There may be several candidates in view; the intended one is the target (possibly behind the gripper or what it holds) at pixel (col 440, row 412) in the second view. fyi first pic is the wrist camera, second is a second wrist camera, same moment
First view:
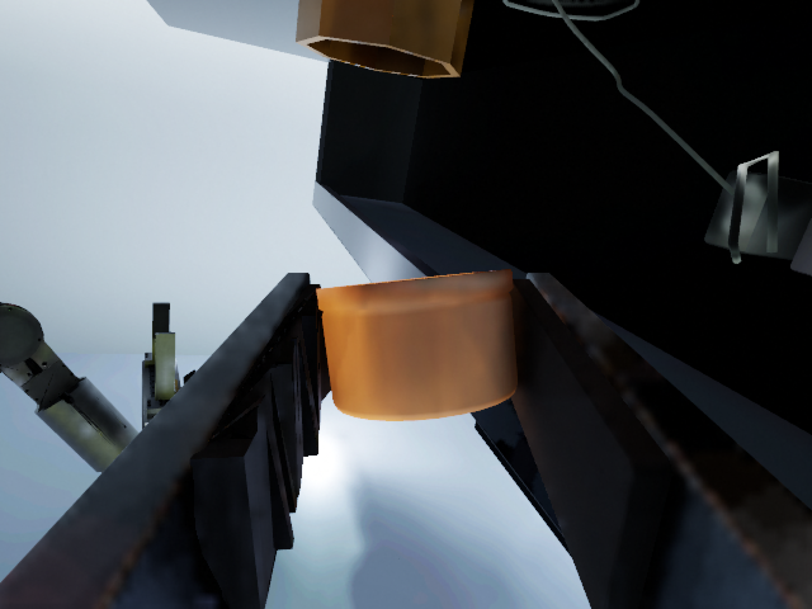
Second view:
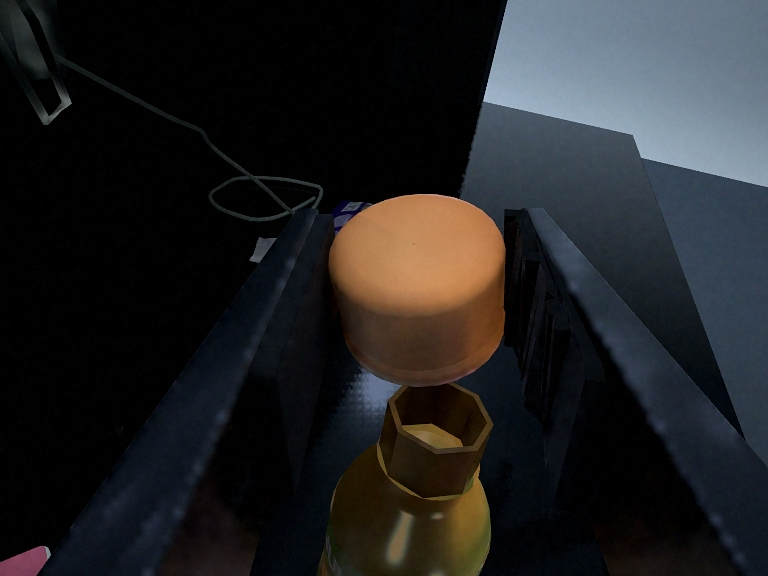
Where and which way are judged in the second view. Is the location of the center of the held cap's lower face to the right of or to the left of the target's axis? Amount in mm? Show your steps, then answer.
Leading end at [422, 318], target at [440, 412]
Gap along the axis ≈ 31.4 mm
Pushed straight on, it lands at [396, 431]
Its miss has a component of 38.2 px to the left
Scale that way ≈ 4.34 px/mm
Offset = 38.2 / 4.34 = 8.8 mm
=> 8.8 mm left
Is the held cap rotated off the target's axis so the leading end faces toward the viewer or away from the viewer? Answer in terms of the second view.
away
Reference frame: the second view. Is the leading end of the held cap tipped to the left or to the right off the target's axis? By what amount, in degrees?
12° right
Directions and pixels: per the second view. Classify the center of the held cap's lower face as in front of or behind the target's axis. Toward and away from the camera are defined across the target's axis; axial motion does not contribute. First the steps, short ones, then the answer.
The second view: leading end at [422, 318], target at [440, 412]
The first view: leading end at [413, 278], target at [379, 60]
Let g be the gap along the axis, d the offset away from the second view's camera, and s the offset to the right in the second view
s ≈ -8.8 mm
In the second view it looks 15.9 mm out along the axis: 0.73 g + 0.68 d + 0.03 s = 15.9
In the first view it looks 29.9 mm out along the axis: 0.99 g + 0.13 d - 0.02 s = 29.9
Solving: g = 31.3 mm, d = -9.8 mm
=> in front
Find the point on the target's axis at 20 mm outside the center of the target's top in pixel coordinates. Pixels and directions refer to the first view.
[361, 190]
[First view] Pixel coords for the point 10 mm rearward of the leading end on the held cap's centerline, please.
[419, 340]
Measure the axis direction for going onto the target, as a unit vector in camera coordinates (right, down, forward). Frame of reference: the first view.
[0.17, -0.93, -0.32]
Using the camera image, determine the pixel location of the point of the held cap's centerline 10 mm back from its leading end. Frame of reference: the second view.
[418, 282]
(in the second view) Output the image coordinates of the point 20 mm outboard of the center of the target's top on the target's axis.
[459, 346]
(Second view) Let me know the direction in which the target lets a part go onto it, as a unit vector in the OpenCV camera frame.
[-0.15, 0.85, 0.51]
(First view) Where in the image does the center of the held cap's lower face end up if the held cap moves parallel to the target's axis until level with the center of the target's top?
[452, 65]
